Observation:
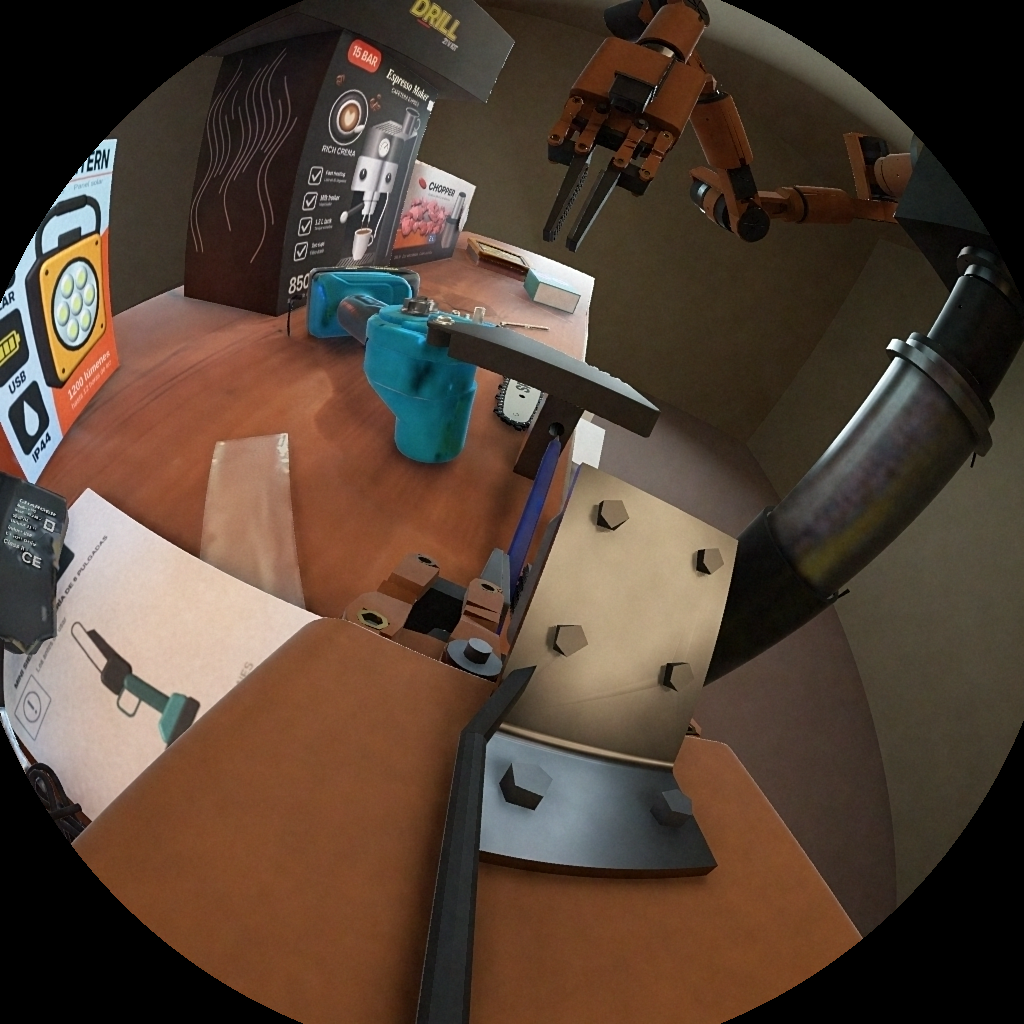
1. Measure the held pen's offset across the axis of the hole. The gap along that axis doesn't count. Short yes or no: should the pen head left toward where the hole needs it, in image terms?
Yes

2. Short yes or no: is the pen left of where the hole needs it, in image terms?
No

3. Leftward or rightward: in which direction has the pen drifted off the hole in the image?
Rightward

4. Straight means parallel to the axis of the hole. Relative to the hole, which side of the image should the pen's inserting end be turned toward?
Left

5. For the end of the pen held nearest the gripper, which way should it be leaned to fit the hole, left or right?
right

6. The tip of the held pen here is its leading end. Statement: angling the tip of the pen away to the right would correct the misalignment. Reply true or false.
false

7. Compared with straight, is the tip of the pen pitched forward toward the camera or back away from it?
The tip is pitched forward toward the camera.

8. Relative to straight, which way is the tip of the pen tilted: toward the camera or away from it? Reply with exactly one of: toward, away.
toward
